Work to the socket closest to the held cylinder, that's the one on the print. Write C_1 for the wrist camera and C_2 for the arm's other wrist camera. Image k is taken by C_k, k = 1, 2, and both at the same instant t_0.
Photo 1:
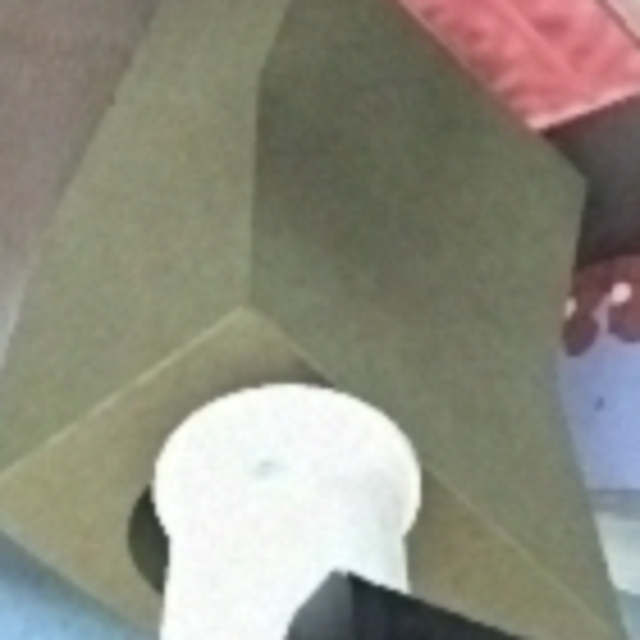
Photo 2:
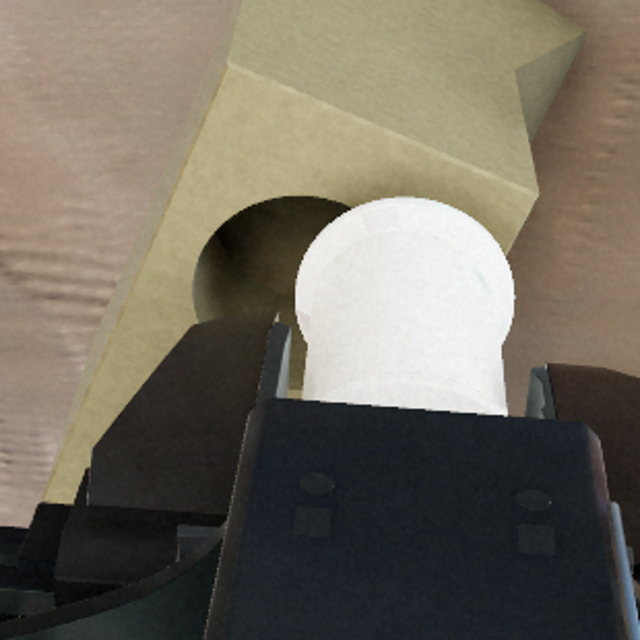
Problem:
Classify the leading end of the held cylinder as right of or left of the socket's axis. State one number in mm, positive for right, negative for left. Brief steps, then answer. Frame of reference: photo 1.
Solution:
Leading end at (287, 482), socket at (253, 539)
Gap along the axis ≈ 4.3 mm
Pushed straight in, it lands at (287, 455)
Its miss has a component of 33.3 px right
Scale that way ≈ 8.3 px/mm
Offset = 33.3 / 8.3 = 4.0 mm
Answer: +4.0
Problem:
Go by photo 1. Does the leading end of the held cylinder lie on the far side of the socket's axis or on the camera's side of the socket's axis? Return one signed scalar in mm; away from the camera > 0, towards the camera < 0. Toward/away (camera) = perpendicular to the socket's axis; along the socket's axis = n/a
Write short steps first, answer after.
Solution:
Photo 1: leading end at (287, 482), socket at (253, 539)
Photo 2: leading end at (404, 296), socket at (301, 295)
Let g be the gap along the axis, d the offset away from photo 1's camera, and s the offset to the right in photo 1
s ≈ 4.0 mm
In photo 1 it looks -6.2 mm out along the axis: 0.75 g + 0.66 d - 0.01 s = -6.2
In photo 2 it looks 14.3 mm across the axis (right is positive): -0.86 d + 0.5 s = 14.3
Solving: g = 4.4 mm, d = -14.3 mm
Answer: -14.3
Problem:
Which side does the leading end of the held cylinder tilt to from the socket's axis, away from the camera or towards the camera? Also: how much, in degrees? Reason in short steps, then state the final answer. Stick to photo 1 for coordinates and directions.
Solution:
Leading end at (287, 482)
10 mm back along its center line: (287, 554)
If it were straight, that would be at (287, 553)
The difference has a component of 0.9 px away from the camera
At about 6.46 px/mm, that's 0.9 / 6.46 = 0.1 mm
Its tail end leans asin(0.1 / 10) = 1° that way, so its leading end points towards the camera
Answer: 1° towards
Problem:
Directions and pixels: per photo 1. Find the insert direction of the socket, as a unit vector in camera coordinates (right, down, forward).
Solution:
[-0.02, -0.48, 0.88]
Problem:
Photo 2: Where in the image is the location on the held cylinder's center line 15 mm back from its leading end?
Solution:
(404, 348)
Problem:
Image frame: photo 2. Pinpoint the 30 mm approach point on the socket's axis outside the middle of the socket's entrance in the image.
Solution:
(290, 403)
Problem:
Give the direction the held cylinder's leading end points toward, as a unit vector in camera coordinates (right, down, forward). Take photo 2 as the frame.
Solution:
[0.00, -0.47, 0.88]
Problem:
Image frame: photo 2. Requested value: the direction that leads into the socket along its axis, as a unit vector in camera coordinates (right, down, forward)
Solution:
[-0.01, -0.47, 0.88]
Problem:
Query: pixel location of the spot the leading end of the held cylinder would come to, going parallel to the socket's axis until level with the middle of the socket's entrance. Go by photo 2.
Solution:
(404, 282)
